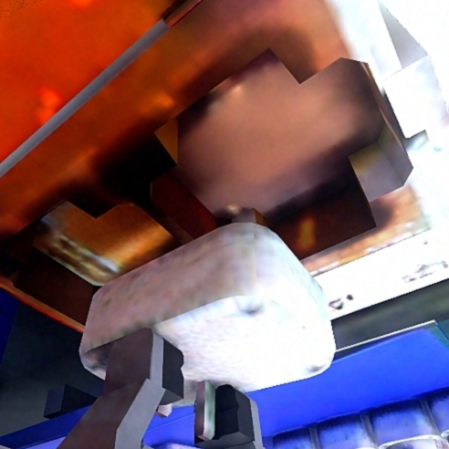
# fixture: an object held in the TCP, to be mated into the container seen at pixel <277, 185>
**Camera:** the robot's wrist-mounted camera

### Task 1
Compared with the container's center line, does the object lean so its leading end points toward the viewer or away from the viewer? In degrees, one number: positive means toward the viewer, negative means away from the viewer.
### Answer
-1

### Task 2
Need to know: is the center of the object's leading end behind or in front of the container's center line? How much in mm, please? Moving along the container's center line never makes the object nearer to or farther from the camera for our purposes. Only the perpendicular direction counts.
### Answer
Behind, 20 mm

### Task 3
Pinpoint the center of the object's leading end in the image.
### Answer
(203, 293)

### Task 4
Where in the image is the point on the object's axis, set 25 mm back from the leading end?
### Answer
(201, 352)

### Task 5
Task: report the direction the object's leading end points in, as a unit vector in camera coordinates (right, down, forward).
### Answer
[0.08, -0.75, 0.65]

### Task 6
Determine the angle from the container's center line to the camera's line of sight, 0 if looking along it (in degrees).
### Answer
41 degrees

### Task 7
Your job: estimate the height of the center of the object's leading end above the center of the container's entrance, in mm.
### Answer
31 mm

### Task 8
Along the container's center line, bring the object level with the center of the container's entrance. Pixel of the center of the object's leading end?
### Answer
(200, 234)
